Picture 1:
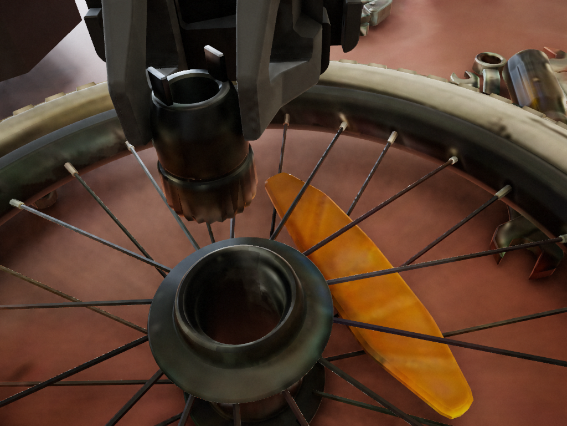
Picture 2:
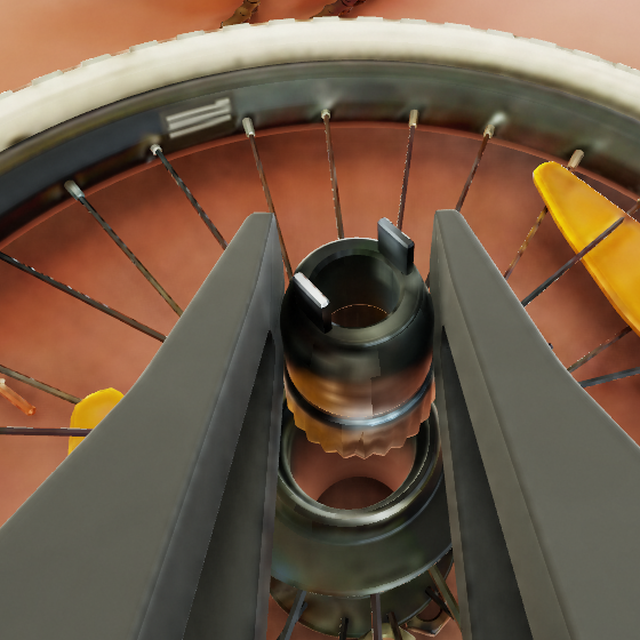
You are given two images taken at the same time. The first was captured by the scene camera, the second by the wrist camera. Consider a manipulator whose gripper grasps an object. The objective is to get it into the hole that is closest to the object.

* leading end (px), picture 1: (213, 194)
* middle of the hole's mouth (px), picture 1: (237, 291)
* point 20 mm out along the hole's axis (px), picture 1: (229, 251)
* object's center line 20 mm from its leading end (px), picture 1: (200, 131)
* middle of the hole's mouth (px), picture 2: (350, 430)
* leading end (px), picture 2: (362, 394)
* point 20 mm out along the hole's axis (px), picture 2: (347, 386)
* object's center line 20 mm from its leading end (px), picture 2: (358, 331)
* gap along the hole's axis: 33.5 mm
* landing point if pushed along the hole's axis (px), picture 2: (364, 470)
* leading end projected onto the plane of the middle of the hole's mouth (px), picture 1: (229, 269)

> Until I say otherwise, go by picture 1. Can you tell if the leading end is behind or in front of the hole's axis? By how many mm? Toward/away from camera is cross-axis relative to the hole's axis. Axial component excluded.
8.9 mm behind

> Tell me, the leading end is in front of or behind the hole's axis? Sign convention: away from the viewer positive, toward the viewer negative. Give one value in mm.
8.9

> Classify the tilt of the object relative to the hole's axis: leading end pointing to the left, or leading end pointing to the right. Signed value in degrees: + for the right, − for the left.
-1

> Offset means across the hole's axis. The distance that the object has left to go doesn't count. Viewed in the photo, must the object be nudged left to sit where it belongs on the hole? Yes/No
No

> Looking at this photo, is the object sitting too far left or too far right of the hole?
It's sitting too far left.

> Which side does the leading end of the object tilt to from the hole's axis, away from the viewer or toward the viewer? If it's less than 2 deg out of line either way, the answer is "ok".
ok

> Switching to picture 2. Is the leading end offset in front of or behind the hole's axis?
in front

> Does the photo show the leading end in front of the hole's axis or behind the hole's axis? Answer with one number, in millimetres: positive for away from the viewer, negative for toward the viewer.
-8.6

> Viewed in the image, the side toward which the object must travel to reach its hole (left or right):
Left

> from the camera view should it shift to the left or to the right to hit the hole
to the left
